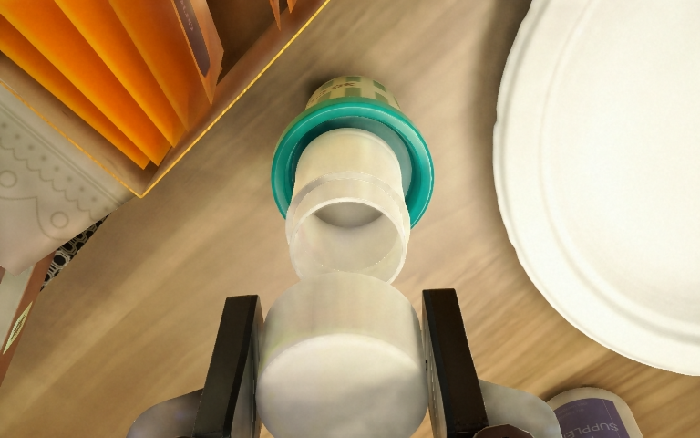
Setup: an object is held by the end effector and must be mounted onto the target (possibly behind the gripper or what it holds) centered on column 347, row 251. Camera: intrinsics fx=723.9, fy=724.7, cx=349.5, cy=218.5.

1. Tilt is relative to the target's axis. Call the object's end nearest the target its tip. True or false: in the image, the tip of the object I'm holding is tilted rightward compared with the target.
False
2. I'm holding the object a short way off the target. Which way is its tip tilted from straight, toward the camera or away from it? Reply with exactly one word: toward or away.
toward
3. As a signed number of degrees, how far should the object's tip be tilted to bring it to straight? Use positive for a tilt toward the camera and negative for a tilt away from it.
-4°
